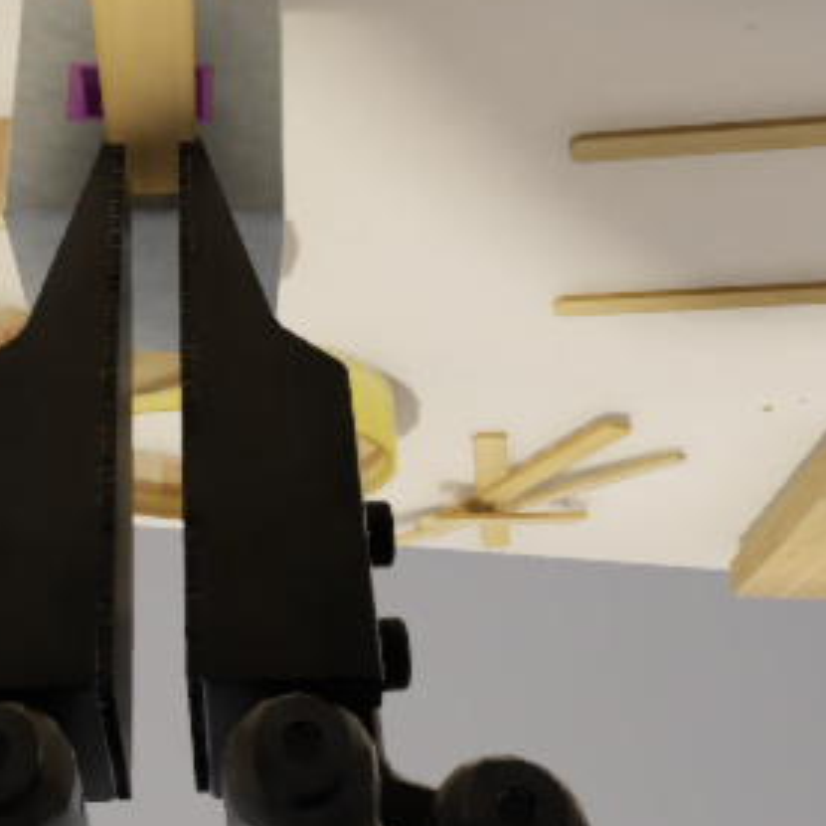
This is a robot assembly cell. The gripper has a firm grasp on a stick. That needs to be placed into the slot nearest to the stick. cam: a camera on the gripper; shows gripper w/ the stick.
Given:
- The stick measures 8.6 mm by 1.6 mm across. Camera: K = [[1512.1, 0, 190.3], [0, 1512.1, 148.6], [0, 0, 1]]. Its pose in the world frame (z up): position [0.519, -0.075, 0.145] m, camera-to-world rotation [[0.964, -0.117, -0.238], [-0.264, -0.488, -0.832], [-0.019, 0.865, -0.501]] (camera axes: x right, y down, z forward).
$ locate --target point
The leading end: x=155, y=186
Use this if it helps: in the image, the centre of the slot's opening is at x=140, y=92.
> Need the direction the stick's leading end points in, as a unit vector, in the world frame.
[-0.24, -0.97, 0.08]
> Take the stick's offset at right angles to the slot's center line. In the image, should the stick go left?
Yes
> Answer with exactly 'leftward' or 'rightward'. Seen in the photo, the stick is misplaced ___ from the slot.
rightward
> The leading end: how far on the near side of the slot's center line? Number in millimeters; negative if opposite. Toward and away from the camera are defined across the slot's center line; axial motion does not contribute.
13.3
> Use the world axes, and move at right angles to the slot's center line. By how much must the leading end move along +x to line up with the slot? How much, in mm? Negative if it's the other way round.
-2.1
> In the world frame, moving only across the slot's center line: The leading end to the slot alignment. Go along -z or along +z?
-z
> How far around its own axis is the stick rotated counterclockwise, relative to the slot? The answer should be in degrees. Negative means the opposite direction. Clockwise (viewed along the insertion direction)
2
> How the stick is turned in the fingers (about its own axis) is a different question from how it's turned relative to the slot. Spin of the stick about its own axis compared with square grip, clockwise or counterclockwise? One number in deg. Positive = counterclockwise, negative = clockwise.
0
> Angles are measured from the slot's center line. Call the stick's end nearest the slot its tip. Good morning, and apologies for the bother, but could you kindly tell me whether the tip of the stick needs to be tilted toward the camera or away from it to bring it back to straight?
Away
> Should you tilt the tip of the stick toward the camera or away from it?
away
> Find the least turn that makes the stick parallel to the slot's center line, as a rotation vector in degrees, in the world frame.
[4, -1, 0]
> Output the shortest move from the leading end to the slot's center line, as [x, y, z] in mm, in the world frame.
[-2.1, 0.5, -13.1]
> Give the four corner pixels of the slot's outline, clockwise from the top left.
x=80, y=67, x=202, y=68, x=201, y=118, x=77, y=117
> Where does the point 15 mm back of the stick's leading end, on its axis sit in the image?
x=149, y=99
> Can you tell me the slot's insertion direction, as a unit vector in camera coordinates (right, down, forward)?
[0.01, 0.50, 0.87]
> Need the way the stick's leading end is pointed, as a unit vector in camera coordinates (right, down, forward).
[0.02, 0.57, 0.82]
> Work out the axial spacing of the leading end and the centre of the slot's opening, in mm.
2.9 mm
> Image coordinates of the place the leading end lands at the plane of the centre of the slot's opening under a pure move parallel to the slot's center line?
x=156, y=200
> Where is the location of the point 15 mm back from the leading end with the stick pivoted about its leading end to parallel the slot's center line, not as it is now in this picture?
x=150, y=109
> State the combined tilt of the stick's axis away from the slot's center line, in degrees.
4°
